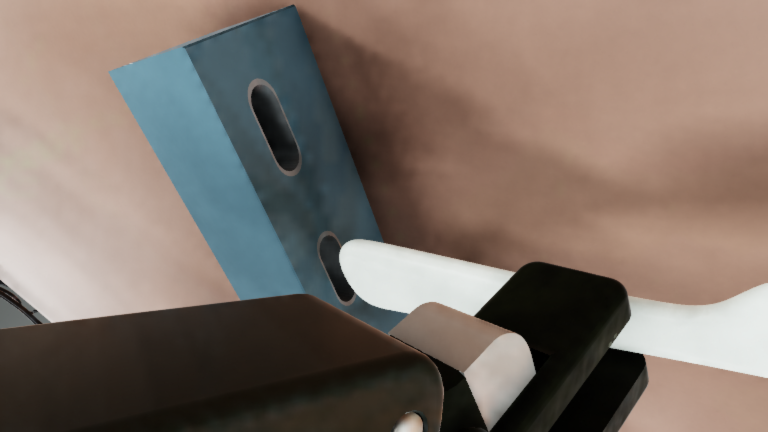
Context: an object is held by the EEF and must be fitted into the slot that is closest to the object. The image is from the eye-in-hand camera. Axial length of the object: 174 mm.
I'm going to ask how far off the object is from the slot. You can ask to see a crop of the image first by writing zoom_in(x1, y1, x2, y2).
zoom_in(250, 50, 590, 390)
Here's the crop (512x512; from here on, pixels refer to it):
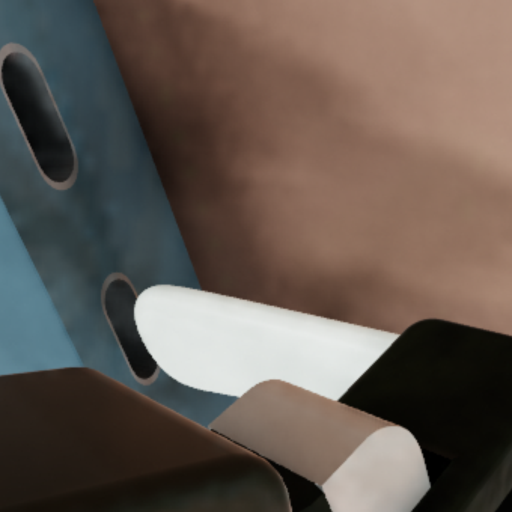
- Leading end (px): (144, 330)
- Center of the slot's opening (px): (132, 330)
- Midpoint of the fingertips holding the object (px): (507, 398)
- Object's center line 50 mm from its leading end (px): (353, 371)
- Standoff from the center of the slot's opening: 8 mm
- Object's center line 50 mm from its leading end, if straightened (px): (368, 367)
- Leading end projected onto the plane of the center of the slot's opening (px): (117, 326)
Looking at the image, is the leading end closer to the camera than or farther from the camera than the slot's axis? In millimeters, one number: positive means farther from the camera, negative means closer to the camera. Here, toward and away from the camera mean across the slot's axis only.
-5
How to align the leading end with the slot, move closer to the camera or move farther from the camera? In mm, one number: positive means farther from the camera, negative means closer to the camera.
5
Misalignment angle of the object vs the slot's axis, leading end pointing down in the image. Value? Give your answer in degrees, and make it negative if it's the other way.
-1
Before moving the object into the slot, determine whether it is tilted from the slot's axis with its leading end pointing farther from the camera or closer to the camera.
Farther
